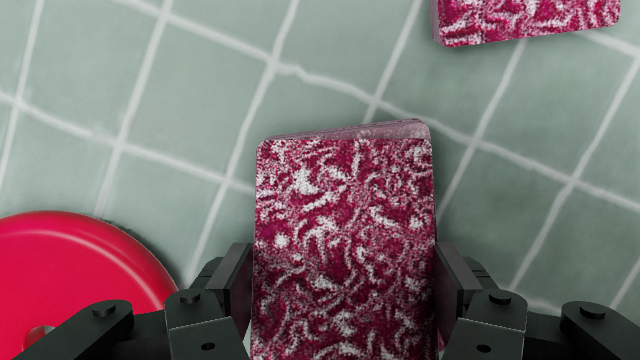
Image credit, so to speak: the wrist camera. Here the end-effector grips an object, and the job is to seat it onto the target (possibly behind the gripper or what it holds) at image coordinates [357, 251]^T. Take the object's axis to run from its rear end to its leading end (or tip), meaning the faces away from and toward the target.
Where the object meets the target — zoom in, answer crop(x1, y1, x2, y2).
crop(170, 0, 530, 360)
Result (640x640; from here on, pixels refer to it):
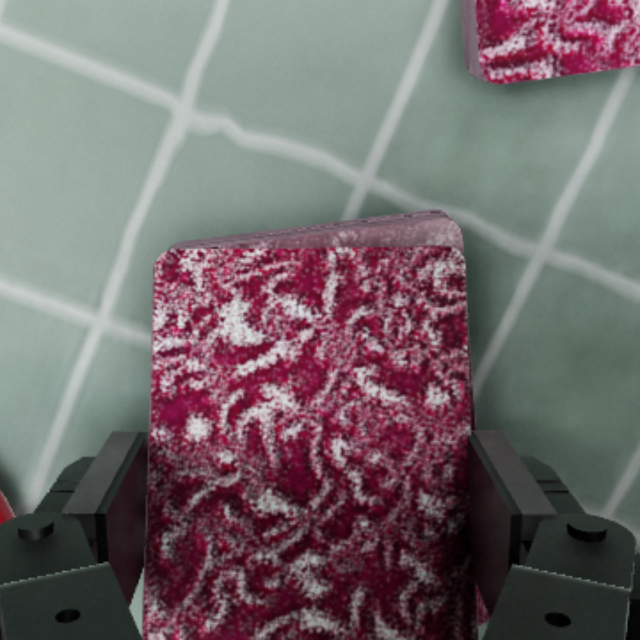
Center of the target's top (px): (333, 447)
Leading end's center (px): (306, 484)
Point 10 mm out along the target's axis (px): (336, 465)
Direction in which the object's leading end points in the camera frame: [0.05, 0.18, 0.98]
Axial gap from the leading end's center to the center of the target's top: 18.6 mm
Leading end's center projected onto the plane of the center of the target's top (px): (303, 447)
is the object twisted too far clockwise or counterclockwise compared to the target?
clockwise
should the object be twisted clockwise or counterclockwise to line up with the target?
counterclockwise
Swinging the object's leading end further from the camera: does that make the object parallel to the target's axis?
No
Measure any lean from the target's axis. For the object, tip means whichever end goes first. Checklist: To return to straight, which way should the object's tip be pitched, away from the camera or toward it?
The tip should be pitched 22° toward the camera.
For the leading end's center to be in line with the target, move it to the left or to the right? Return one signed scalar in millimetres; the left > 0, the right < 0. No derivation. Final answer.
-6.0
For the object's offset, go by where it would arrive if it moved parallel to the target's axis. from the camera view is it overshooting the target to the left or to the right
to the left
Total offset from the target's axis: 6.1 mm
